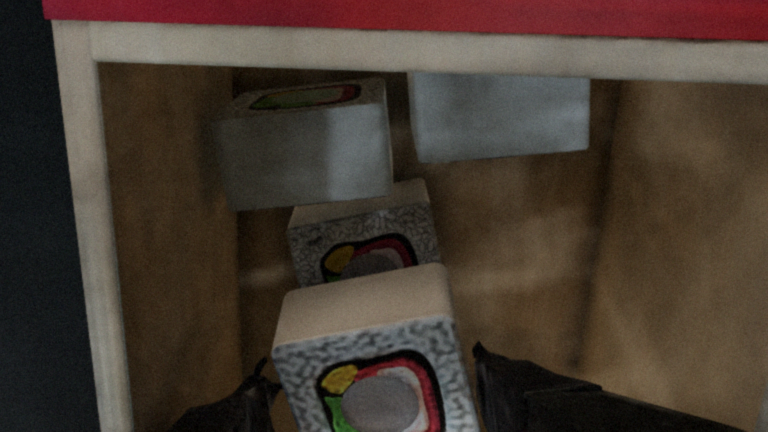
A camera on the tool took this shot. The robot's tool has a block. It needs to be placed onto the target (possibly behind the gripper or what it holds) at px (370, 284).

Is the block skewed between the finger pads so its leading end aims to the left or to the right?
right

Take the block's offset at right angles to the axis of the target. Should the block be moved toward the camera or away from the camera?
toward the camera

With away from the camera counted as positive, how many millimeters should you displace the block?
-6.5 mm

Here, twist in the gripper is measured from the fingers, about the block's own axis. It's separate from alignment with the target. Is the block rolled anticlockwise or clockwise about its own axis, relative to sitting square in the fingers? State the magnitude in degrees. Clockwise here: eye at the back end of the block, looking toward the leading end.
10° anticlockwise

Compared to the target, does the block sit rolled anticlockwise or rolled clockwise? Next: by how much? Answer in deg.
1° anticlockwise

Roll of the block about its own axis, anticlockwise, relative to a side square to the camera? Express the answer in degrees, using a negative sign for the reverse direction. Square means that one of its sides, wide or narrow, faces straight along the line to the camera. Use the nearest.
13

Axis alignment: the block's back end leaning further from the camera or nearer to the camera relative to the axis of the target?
further

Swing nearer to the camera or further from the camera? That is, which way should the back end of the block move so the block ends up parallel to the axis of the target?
nearer

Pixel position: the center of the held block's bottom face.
(381, 338)

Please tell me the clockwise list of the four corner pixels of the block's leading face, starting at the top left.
(280, 288), (445, 256), (473, 384), (324, 411)

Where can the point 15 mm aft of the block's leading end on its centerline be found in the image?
(381, 383)

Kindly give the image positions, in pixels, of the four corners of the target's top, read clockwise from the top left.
(281, 233), (428, 202), (455, 332), (318, 359)

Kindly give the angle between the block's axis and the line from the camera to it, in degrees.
38

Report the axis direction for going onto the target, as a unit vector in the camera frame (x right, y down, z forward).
[-0.01, -0.34, 0.94]

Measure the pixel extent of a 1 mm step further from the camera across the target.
3.6
